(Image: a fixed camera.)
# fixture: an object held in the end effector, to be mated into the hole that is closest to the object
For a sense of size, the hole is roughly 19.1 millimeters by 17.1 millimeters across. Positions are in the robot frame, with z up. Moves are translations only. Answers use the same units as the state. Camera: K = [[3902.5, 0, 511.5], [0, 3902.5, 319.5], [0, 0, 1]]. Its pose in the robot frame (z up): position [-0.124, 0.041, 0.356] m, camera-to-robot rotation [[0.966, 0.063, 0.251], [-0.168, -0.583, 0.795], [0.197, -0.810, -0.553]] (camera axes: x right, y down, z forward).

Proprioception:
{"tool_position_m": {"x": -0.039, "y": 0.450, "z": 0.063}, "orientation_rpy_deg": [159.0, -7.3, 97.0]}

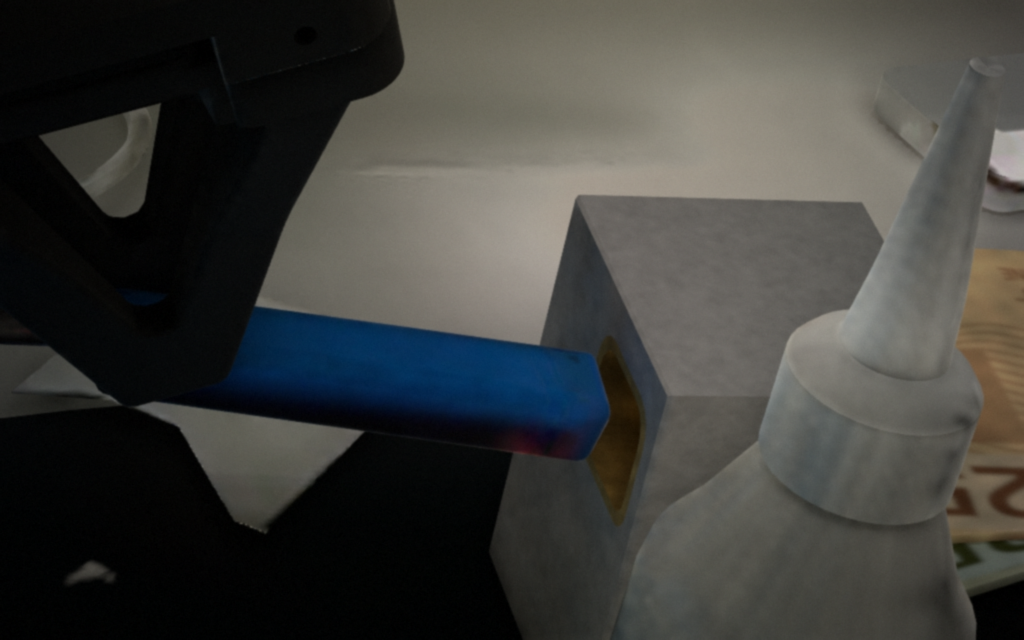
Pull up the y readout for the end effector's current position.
0.450
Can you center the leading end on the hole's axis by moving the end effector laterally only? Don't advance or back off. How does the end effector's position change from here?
{"x": 0.000, "y": 0.002, "z": -0.005}
